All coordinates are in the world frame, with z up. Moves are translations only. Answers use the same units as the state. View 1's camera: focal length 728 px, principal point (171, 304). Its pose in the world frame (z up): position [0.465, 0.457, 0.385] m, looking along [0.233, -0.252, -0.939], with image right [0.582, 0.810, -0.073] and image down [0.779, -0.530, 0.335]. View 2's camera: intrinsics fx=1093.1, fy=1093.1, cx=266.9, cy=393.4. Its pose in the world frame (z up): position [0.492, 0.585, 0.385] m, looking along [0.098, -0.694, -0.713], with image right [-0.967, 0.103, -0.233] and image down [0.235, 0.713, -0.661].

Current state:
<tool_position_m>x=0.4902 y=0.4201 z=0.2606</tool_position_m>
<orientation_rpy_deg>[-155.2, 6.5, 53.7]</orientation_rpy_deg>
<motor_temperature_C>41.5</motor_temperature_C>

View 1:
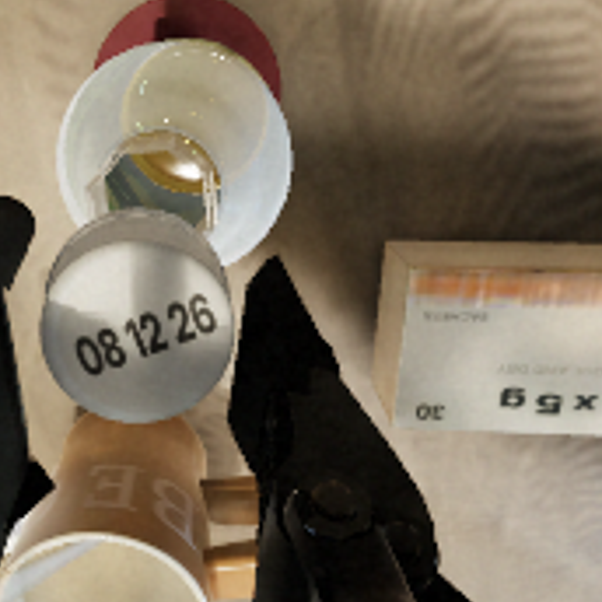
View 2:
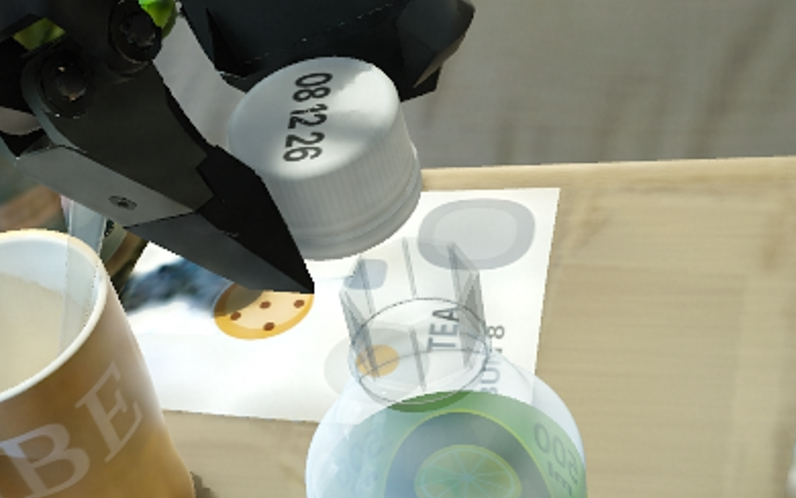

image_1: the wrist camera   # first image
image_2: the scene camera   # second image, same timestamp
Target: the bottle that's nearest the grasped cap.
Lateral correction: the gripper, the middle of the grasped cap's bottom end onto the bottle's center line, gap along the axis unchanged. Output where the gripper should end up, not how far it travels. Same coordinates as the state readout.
x=0.4809 y=0.4273 z=0.2606
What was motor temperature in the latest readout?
41.5 C
